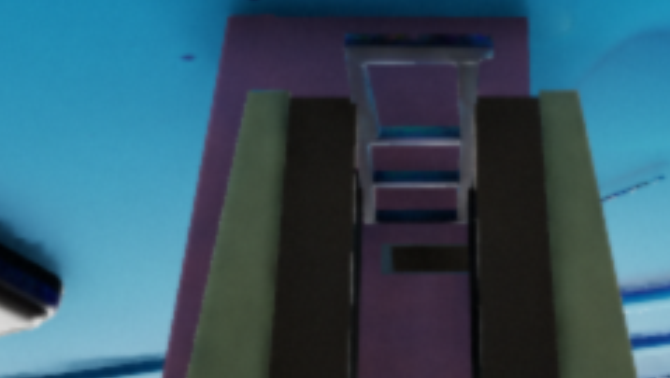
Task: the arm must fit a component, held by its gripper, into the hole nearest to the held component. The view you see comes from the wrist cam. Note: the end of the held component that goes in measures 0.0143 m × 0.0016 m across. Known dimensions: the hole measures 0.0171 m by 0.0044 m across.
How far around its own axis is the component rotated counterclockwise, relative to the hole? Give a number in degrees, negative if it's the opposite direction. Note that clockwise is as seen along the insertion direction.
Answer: +1
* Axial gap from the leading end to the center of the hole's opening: 22 mm
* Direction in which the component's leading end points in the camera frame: [-0.05, 0.62, 0.78]
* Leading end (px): [417, 218]
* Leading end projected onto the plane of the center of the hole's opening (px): [423, 291]
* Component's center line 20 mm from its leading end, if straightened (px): [410, 135]
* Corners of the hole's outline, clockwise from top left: [390, 245], [504, 245], [504, 271], [388, 272]

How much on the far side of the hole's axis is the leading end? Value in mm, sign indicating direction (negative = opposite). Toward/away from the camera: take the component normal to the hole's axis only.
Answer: -5
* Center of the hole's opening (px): [446, 258]

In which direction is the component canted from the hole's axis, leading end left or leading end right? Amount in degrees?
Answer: Left, 1°
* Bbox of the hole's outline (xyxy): [388, 245, 504, 272]
